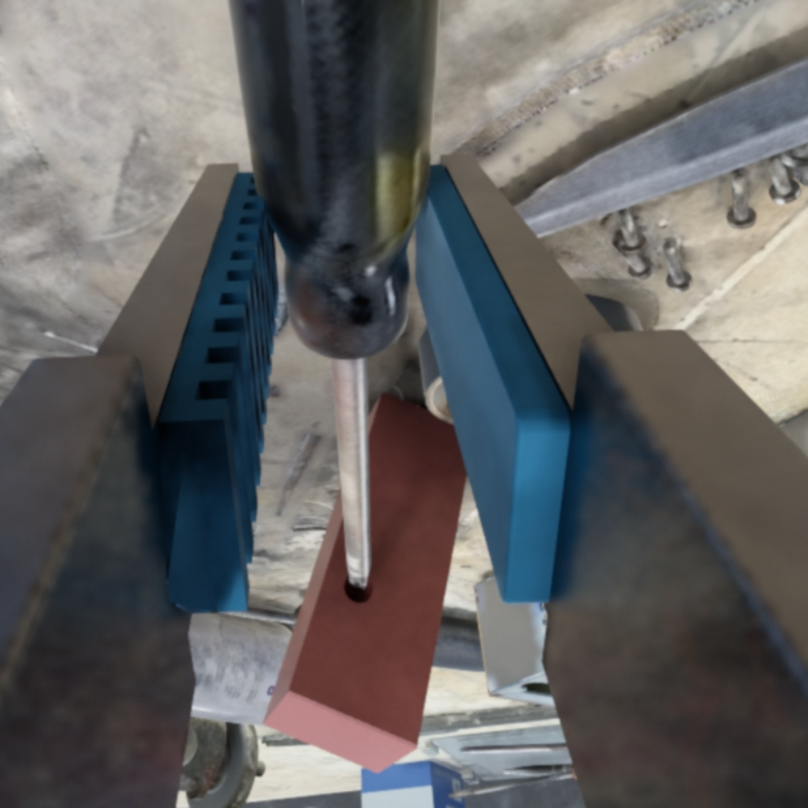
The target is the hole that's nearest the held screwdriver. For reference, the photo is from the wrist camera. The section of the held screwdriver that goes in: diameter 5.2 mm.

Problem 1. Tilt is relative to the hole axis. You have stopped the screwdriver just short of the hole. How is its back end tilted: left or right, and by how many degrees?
Left, 17.0°
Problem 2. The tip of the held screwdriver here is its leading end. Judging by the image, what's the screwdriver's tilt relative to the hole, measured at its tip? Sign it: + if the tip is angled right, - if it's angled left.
17.0°
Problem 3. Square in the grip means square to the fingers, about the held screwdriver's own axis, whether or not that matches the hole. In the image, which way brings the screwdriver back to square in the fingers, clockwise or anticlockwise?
anticlockwise
